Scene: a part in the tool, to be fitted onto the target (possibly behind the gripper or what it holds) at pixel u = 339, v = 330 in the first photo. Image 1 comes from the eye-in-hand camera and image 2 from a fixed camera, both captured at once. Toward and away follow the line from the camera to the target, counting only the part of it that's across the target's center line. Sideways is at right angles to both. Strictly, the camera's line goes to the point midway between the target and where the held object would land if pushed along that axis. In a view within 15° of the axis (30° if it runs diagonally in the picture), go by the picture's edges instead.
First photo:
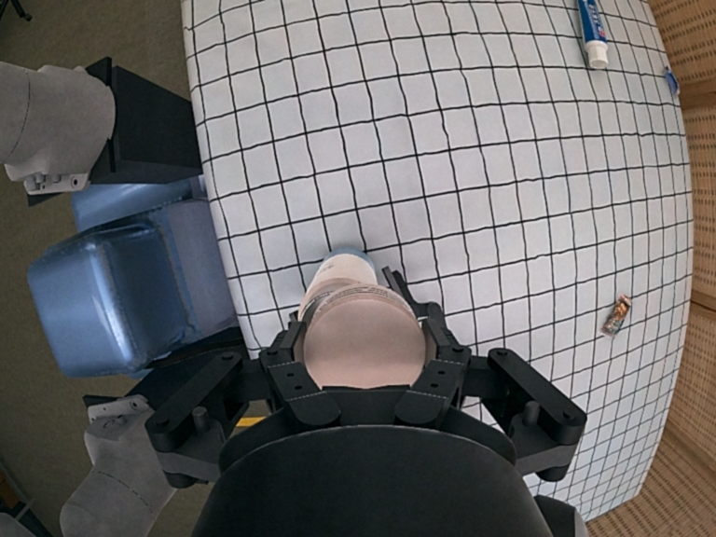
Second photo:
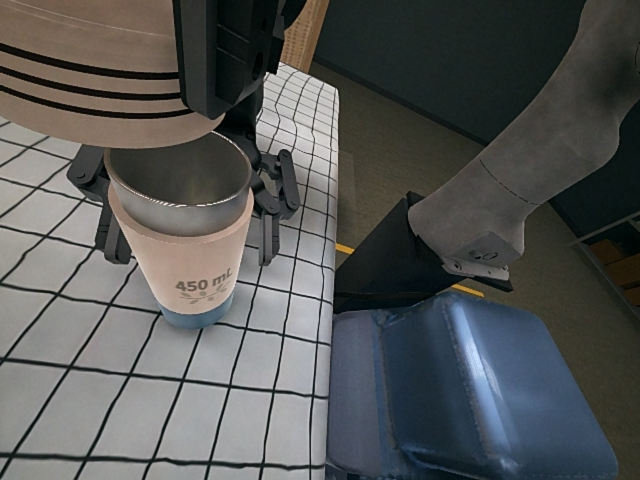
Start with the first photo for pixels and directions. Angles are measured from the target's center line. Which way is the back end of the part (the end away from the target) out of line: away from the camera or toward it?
Toward it

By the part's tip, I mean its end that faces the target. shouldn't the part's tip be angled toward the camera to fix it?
yes

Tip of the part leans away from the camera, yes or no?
Yes

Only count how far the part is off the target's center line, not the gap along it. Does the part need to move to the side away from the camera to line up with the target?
Yes

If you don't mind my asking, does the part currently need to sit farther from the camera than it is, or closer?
farther

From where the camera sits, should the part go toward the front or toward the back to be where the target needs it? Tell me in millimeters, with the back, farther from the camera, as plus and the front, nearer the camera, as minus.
+8.1 mm

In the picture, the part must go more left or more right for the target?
More left
